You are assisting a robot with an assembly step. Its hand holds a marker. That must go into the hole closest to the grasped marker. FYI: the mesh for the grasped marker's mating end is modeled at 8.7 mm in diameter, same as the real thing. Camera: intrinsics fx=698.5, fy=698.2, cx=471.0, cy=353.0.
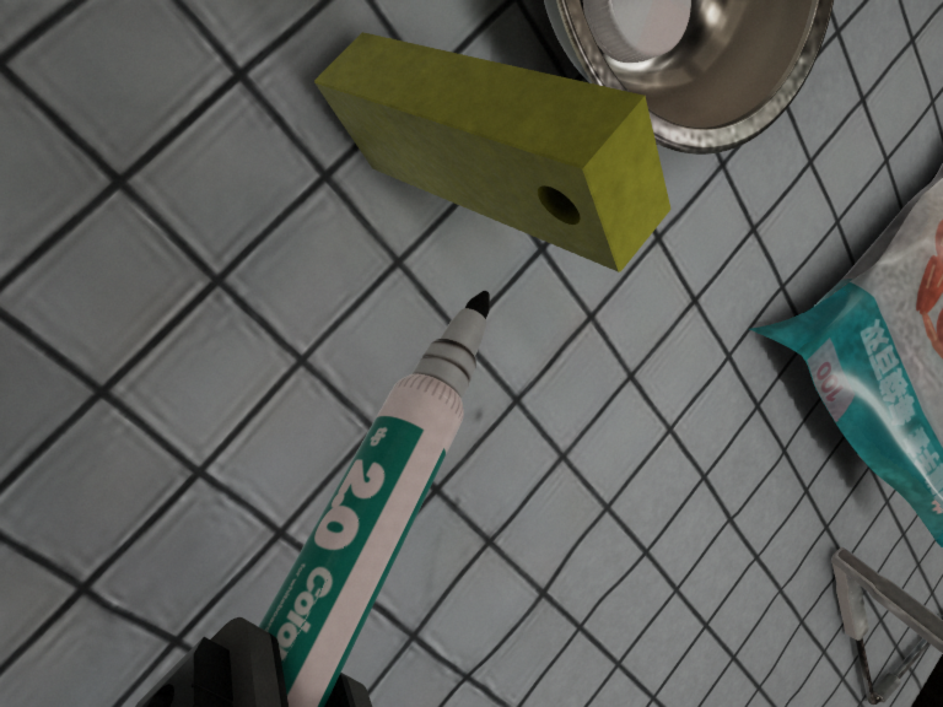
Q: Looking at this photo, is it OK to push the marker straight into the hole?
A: No. Tilt the marker's rear end 10 degrees left and 19 degrees away from the camera, pivoting on its leading end. Move the marker 2.2 mm toward the camera. Then slide it straight in.
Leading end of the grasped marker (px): x=486, y=292
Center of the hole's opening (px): x=558, y=205
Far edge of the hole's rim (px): x=551, y=214
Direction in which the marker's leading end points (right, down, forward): [0.39, -0.78, 0.49]
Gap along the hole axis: 27.0 mm
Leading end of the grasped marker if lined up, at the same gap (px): x=487, y=289
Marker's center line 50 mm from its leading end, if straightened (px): x=342, y=461
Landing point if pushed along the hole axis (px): x=556, y=209
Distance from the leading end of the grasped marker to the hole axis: 2.2 mm
